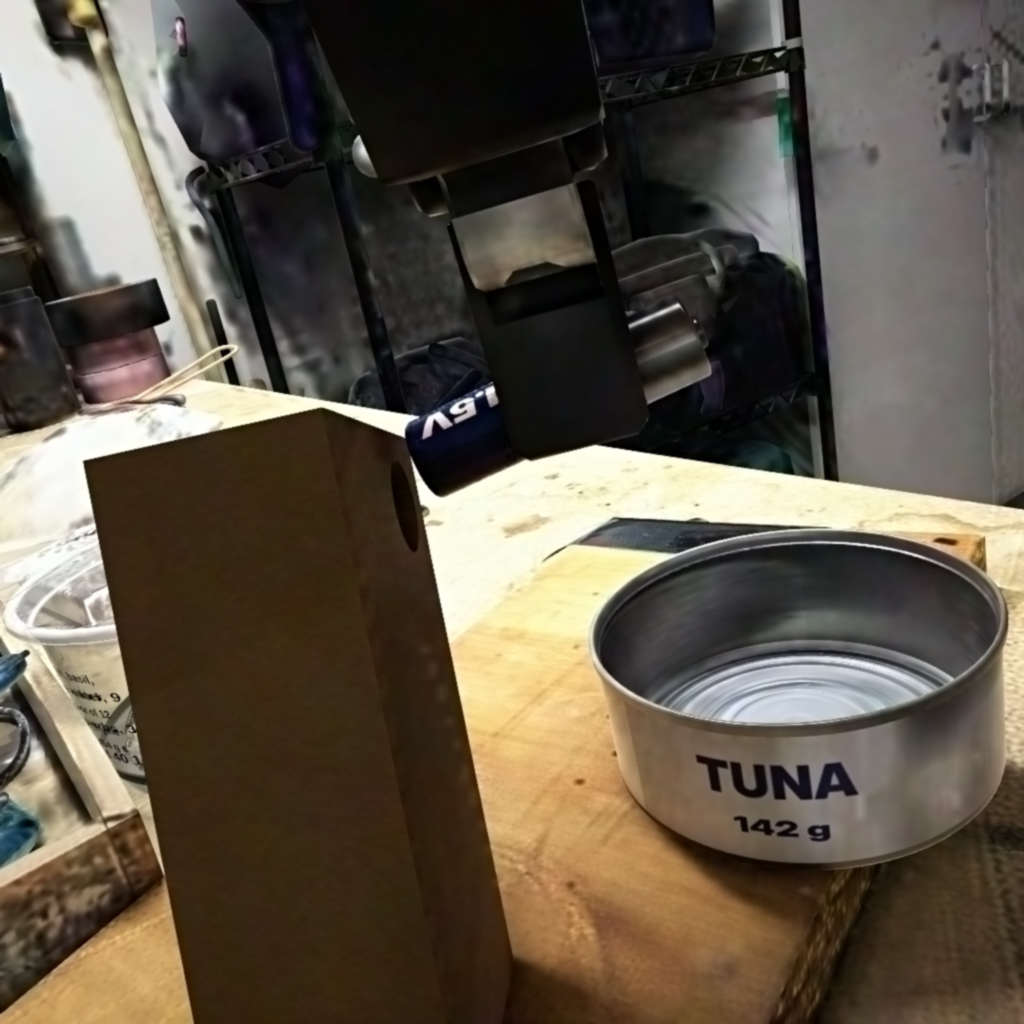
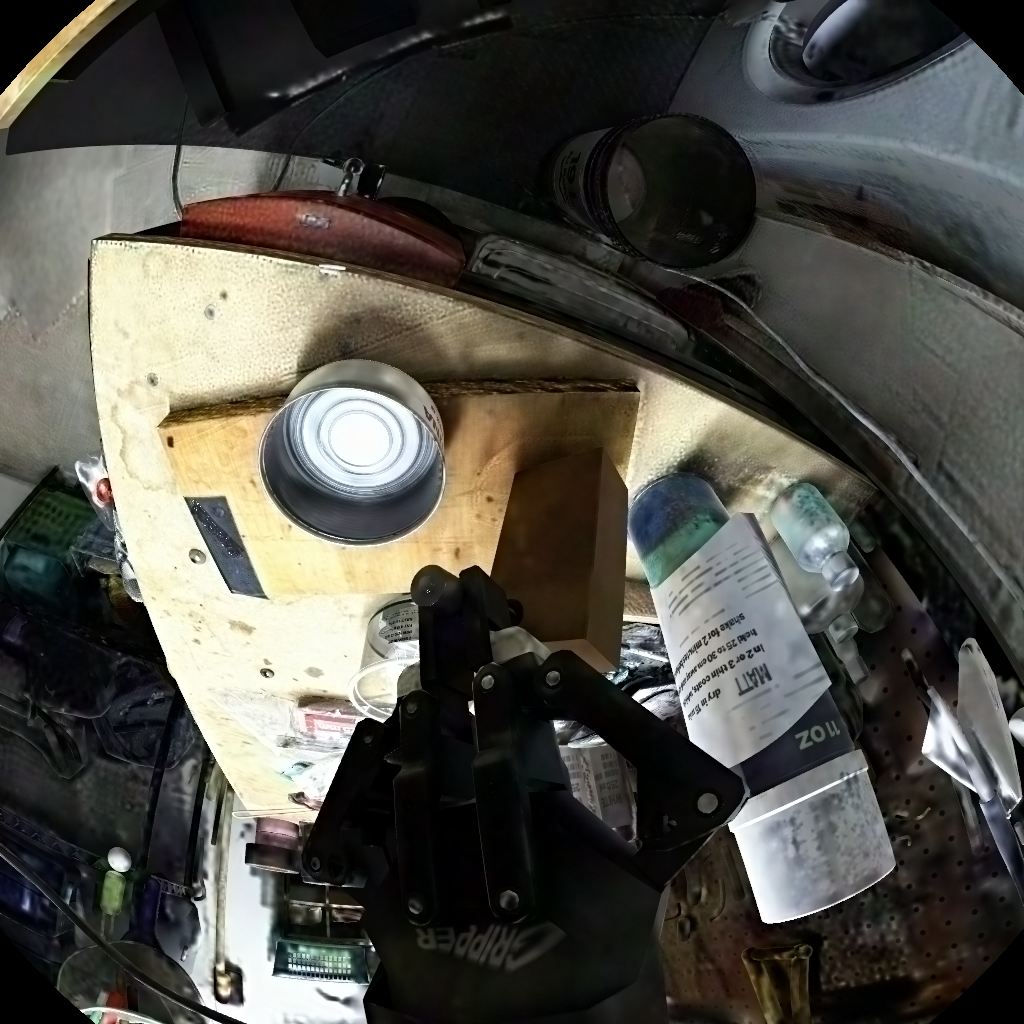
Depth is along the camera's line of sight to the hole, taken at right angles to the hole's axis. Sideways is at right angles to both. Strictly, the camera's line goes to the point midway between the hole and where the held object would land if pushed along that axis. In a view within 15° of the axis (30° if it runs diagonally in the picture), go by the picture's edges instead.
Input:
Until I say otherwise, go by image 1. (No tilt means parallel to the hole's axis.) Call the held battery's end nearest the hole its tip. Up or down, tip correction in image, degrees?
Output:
Up 12°
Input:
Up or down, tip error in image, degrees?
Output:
Down 12°
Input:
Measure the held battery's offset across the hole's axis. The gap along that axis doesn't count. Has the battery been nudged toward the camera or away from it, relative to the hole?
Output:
Toward it
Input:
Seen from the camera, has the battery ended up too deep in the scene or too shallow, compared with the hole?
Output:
Too shallow
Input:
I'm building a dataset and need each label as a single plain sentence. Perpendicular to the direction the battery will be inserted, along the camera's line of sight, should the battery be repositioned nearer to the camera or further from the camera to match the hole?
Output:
It should be repositioned further from the camera.
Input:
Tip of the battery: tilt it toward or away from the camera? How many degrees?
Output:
Toward, 6°
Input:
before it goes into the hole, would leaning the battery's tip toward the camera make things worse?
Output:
no
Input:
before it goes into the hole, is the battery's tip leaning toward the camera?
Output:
no
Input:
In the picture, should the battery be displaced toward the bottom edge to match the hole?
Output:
Yes
